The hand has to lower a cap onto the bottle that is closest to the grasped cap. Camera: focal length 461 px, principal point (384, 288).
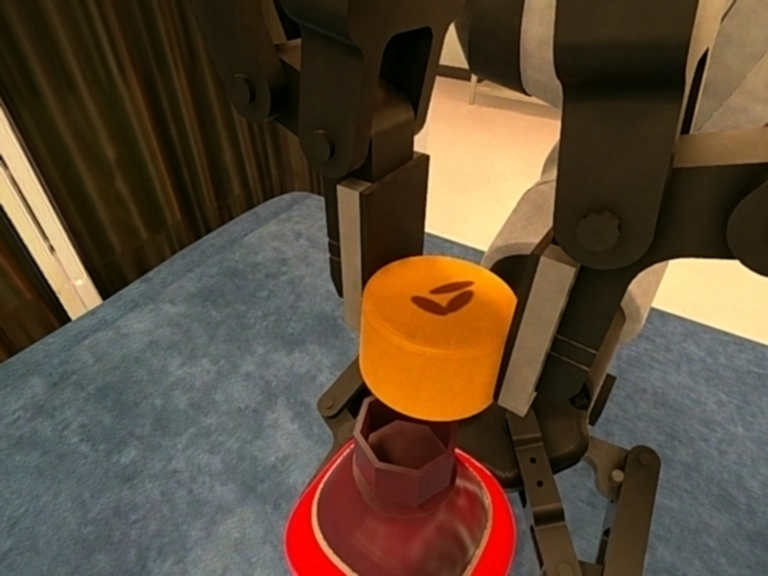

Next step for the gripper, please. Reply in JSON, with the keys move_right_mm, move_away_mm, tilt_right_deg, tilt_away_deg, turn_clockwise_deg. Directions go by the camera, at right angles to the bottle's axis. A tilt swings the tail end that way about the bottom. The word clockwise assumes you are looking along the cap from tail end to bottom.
{"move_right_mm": -4.2, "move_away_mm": -3.6, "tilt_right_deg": -2, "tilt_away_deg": -3, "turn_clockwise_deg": 0}

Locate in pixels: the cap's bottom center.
(431, 362)

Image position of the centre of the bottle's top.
(407, 425)

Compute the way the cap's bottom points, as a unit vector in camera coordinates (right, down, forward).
[-0.05, 0.80, 0.60]

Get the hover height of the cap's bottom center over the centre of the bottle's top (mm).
18.7 mm

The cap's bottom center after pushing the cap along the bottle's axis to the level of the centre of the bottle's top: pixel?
(425, 414)

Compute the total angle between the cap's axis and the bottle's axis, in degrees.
3.9°
